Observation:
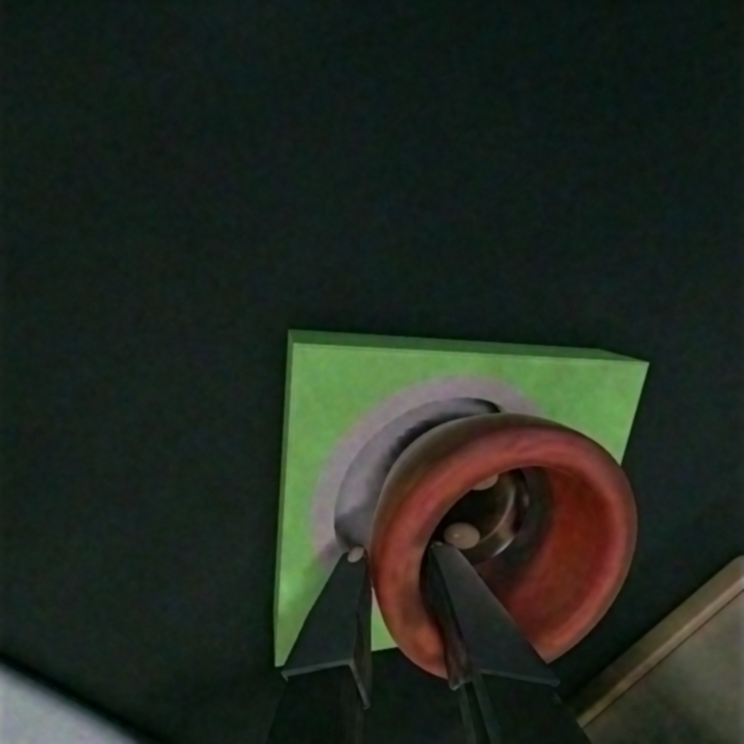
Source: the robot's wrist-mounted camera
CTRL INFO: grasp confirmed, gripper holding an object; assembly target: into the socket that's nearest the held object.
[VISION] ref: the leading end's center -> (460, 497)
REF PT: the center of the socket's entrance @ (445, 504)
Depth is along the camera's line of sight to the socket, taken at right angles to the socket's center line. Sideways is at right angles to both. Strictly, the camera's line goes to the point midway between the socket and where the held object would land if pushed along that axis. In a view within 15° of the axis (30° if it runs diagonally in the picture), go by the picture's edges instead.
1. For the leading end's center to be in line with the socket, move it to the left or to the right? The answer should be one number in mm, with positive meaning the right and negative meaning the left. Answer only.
-5.0
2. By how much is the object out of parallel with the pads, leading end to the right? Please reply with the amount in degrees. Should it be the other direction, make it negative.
-14
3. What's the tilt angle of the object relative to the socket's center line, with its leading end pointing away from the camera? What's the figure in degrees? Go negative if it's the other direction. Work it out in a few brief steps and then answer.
If it were straight, the object would be seen about 42° from end-on
It's seen about 39° from end-on
Its tail end leans 42 - 39 = 3° nearer to the camera, so its leading end points further from the camera
Final answer: 3
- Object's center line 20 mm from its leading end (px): (494, 536)
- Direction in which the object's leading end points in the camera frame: [-0.24, -0.21, 0.95]
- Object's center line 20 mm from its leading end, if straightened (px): (495, 539)
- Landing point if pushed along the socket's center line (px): (457, 493)
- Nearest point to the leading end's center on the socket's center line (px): (449, 508)
